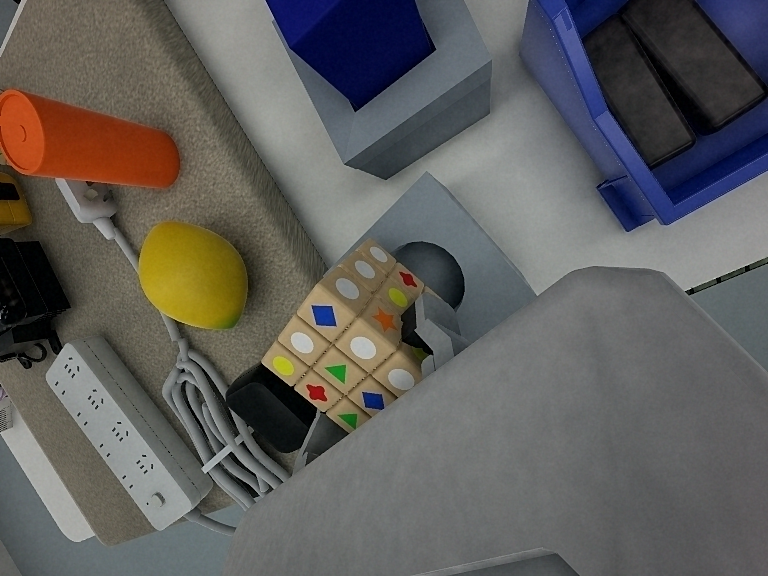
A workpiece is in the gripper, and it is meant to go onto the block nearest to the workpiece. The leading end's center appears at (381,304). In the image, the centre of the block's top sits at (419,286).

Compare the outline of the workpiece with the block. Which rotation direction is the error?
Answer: Counterclockwise
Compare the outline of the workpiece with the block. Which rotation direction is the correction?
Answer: Clockwise
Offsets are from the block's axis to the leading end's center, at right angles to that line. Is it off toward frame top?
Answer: No
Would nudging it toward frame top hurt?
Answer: No
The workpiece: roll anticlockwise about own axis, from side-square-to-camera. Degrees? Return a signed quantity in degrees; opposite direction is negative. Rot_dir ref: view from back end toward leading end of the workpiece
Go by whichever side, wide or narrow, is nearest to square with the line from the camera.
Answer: -9.2
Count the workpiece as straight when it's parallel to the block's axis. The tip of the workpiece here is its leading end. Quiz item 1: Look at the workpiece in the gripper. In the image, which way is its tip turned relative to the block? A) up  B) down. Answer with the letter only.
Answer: A
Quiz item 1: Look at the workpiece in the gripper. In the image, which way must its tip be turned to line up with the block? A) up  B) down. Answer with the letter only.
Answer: B
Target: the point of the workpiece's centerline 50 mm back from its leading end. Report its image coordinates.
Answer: (345,361)
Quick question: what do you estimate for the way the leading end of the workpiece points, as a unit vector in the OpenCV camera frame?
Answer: [0.30, -0.44, 0.85]
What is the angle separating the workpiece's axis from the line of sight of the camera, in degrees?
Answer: 35.0°
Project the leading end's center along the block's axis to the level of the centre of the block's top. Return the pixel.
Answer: (390,297)
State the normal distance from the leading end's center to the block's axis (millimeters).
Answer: 20.1 mm
